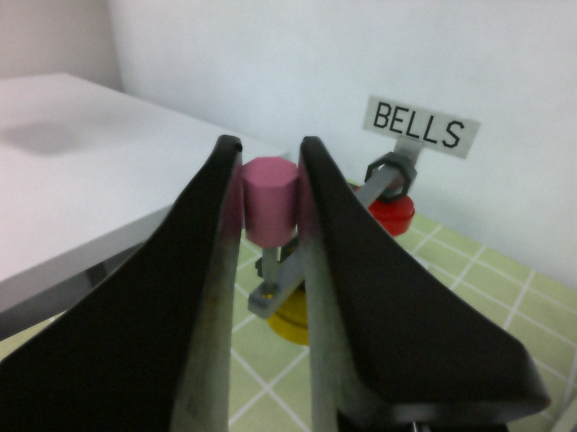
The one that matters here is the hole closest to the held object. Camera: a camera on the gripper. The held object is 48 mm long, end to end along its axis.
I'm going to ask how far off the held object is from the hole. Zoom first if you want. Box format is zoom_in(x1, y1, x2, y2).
zoom_in(210, 210, 310, 310)
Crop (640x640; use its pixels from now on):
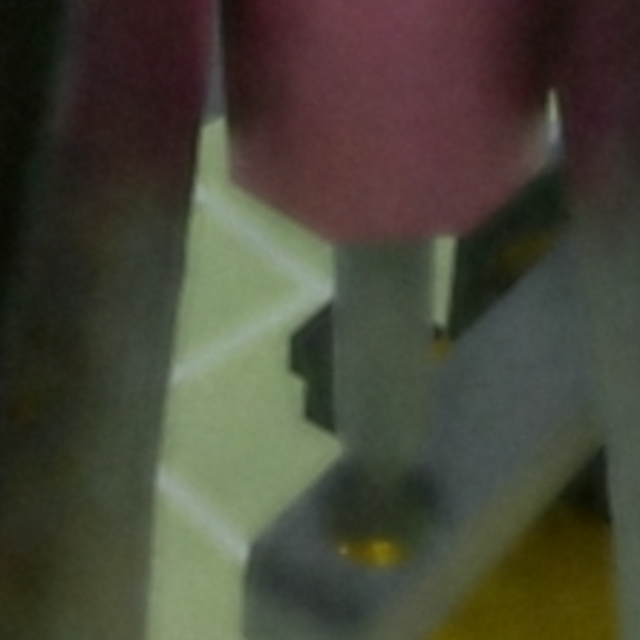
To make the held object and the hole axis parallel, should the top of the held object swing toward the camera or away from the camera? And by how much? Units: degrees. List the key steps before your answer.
If it were straight, the held object would be seen about 43° from end-on
It's seen about 39° from end-on
Its top leans 43 - 39 = 4° toward the camera, so its lower end points away from the camera
So: Away, 4°
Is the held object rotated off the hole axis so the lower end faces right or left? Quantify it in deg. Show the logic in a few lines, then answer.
Lower end at x=382, y=478
30 mm back along its center line: x=383, y=71
If it were straight, that would be at x=419, y=44
The difference has a component of 33.1 px left
At about 21.02 px/mm, that's 33.1 / 21.02 = 1.6 mm
Its top leans asin(1.6 / 30) = 3° that way, so its lower end points right
So: Right, 3°
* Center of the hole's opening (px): x=379, y=512
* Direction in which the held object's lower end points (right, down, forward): [-0.04, 0.77, 0.64]
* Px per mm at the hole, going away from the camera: 13.5
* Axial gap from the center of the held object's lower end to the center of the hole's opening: 2.0 mm
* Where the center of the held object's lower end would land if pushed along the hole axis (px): x=380, y=503
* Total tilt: 5°
